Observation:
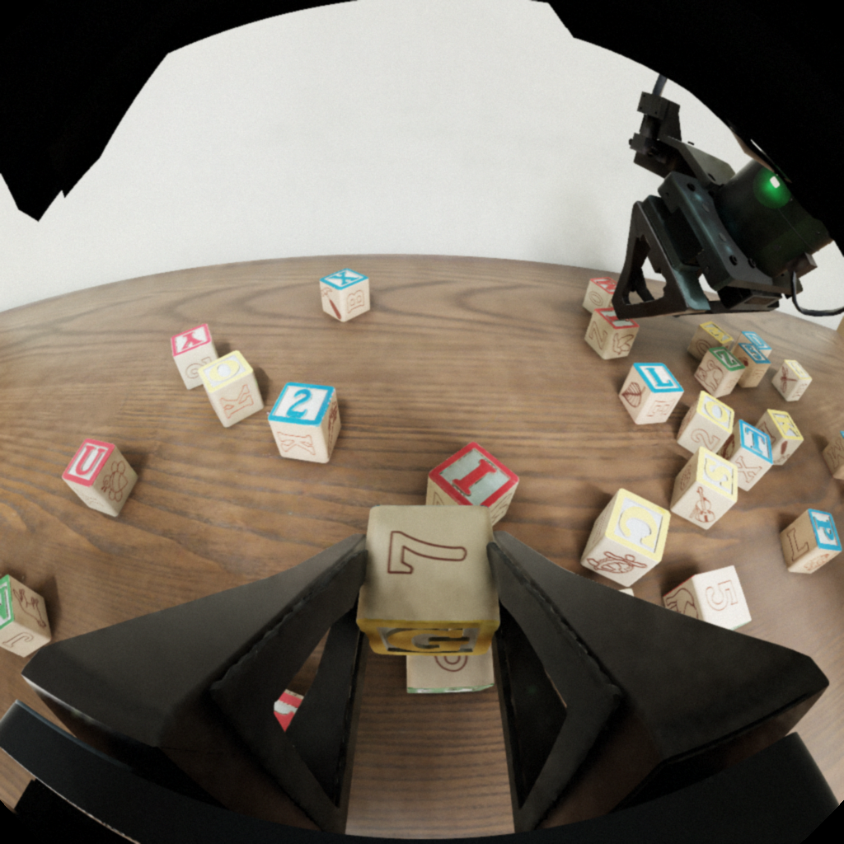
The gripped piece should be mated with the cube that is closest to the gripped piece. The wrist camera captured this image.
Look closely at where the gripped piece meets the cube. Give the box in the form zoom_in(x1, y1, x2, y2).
zoom_in(310, 510, 550, 750)
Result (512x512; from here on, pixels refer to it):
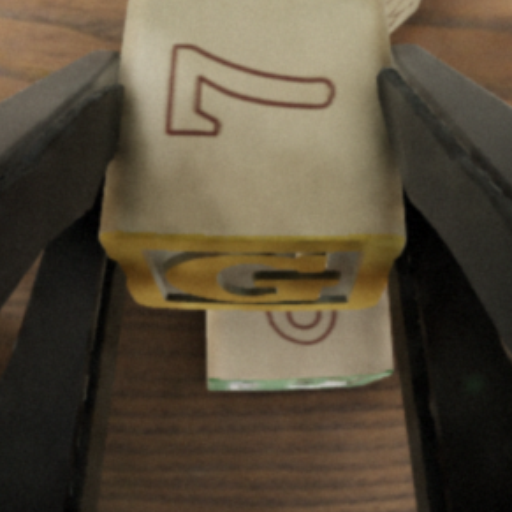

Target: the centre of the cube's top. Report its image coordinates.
x=299, y=291

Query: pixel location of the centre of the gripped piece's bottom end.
x=258, y=205

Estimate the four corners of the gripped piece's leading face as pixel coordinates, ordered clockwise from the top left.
x=157, y=106, x=363, y=106, x=374, y=309, x=139, y=307

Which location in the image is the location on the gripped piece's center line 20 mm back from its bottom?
x=255, y=144

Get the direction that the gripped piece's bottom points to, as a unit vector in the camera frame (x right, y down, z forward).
[0.04, 0.74, 0.67]

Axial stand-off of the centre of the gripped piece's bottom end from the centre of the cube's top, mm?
Unclear when looking along the axis: about 15 to 31 mm. A look from the side would help.

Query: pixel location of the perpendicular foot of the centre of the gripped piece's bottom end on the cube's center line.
x=321, y=255

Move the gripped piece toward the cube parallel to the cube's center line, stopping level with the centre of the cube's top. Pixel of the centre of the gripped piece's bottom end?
x=248, y=250

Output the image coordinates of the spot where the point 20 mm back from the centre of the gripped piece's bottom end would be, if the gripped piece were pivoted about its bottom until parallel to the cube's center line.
x=269, y=157

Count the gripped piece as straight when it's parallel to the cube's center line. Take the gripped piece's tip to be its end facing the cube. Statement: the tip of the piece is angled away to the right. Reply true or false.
true

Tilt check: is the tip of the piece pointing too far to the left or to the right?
right

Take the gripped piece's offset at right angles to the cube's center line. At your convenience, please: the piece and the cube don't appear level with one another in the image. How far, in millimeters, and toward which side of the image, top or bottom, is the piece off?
Toward the top, 7.2 mm

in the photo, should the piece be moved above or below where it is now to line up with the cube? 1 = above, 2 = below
2

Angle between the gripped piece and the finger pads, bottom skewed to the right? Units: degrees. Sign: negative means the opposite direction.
-1

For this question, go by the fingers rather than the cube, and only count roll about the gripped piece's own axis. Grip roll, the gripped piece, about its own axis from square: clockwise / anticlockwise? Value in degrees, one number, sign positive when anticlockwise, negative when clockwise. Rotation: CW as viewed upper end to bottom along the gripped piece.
-1

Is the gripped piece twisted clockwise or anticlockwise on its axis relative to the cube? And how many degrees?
2° clockwise

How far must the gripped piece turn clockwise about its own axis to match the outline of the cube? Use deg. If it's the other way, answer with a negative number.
-2

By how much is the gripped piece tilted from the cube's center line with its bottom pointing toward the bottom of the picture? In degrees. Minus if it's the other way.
5
